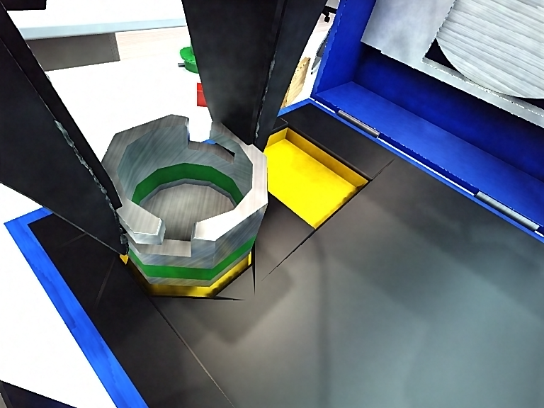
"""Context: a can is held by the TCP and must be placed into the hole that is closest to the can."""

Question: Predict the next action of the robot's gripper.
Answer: Tilt the can's top 5° further from the camera, pivoting on its bottom. Then slide it straight in.
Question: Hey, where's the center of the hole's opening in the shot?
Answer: (191, 235)
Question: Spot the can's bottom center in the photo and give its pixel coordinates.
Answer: (190, 227)
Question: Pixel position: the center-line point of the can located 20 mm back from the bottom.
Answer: (190, 191)
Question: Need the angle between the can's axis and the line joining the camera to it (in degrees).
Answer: 31
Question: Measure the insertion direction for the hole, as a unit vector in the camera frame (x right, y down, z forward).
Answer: [-0.18, 0.66, 0.73]
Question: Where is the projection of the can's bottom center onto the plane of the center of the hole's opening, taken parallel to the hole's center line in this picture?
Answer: (191, 235)
